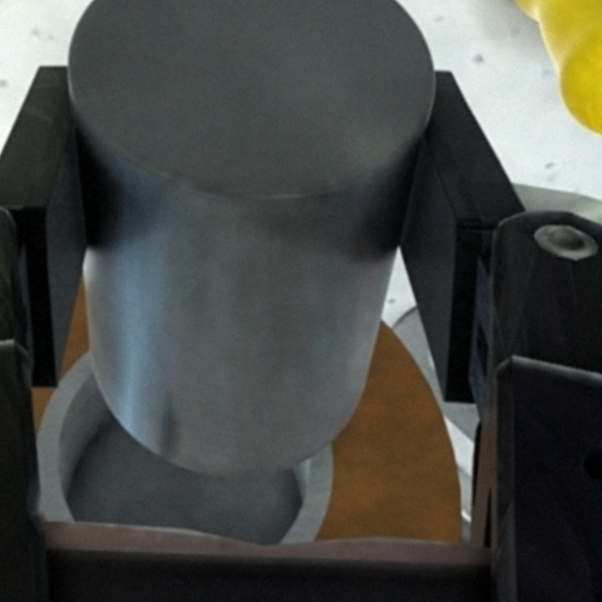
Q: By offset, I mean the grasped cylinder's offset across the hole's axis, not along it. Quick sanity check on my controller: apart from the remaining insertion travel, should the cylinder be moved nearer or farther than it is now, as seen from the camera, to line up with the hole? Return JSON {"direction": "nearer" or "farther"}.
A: {"direction": "farther"}

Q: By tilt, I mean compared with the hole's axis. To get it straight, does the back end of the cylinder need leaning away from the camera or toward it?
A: Away from the camera

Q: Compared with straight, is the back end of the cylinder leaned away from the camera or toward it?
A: Toward the camera

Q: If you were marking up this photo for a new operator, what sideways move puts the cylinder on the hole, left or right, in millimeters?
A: Left, 7.2 mm

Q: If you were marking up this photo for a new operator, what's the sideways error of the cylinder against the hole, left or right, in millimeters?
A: Right, 7.2 mm
